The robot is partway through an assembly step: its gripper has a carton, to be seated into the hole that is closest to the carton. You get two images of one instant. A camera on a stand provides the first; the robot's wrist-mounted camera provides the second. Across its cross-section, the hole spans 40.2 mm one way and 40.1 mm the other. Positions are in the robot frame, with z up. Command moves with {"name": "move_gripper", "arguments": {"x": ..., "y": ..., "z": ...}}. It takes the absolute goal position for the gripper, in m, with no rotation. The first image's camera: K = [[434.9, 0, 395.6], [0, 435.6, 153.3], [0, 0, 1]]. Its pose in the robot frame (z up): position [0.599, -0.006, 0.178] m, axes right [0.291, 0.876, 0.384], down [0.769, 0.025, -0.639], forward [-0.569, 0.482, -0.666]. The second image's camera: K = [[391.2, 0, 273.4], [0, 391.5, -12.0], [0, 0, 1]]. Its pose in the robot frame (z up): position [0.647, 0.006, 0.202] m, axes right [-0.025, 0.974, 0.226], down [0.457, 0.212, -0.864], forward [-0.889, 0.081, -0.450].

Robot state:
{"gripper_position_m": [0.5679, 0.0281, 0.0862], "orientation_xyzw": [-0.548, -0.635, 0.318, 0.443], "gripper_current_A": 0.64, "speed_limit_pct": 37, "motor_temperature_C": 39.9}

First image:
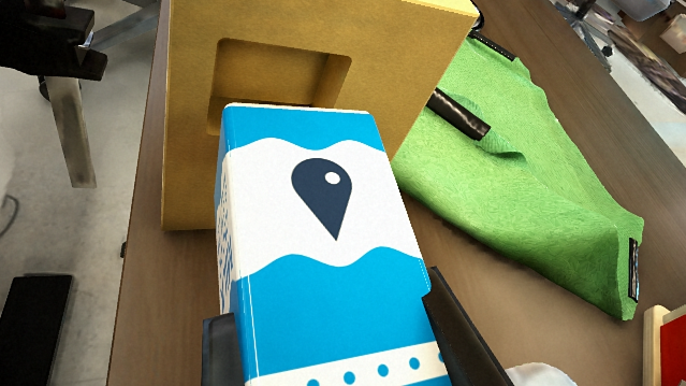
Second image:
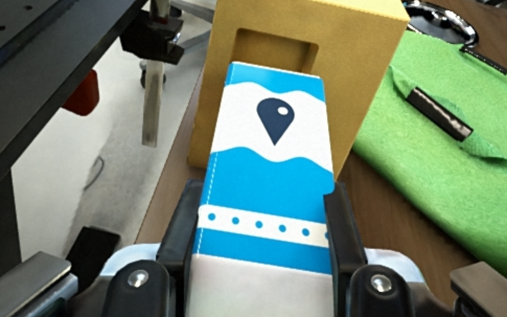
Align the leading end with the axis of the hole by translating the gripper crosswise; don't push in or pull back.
{"name": "move_gripper", "arguments": {"x": 0.5679, "y": 0.0280, "z": 0.0845}}
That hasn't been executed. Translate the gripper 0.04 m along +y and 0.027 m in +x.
{"name": "move_gripper", "arguments": {"x": 0.5949, "y": 0.0681, "z": 0.0862}}
